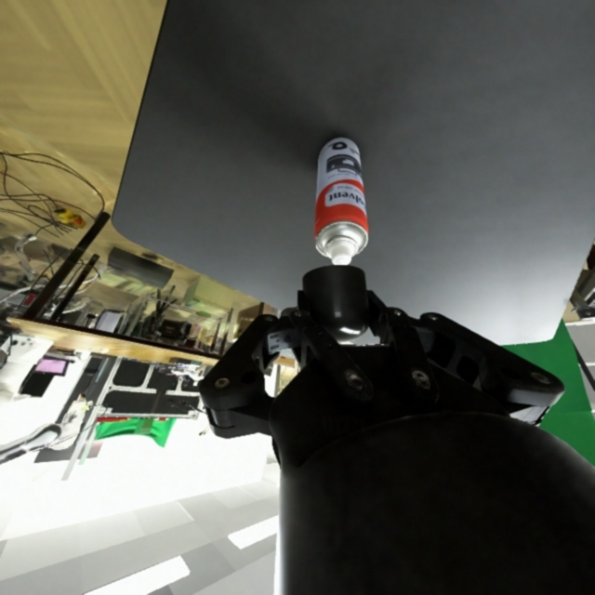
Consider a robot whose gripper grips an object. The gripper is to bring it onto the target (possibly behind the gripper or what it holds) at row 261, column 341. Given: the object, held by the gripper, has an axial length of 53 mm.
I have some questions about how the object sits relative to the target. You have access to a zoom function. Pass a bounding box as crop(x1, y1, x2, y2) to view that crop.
crop(270, 230, 400, 360)
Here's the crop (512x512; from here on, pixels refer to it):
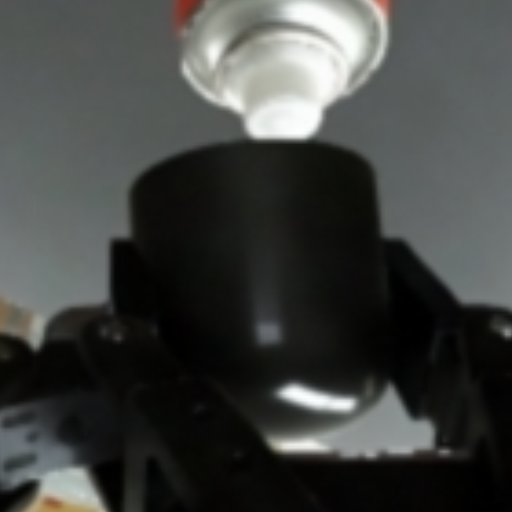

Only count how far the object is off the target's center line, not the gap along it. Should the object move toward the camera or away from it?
away

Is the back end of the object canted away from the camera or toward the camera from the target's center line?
Away

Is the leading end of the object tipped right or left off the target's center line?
Left

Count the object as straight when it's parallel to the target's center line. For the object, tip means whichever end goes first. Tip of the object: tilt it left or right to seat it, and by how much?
Right by 3°
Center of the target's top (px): (281, 123)
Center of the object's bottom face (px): (249, 191)
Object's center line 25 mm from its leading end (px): (257, 303)
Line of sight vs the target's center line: 52°
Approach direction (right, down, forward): [0.08, -0.89, 0.46]
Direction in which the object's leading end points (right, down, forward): [-0.01, -0.95, 0.30]
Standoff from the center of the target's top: 23 mm
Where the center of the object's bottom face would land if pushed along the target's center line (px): (248, 107)
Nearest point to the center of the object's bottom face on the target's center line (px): (284, 207)
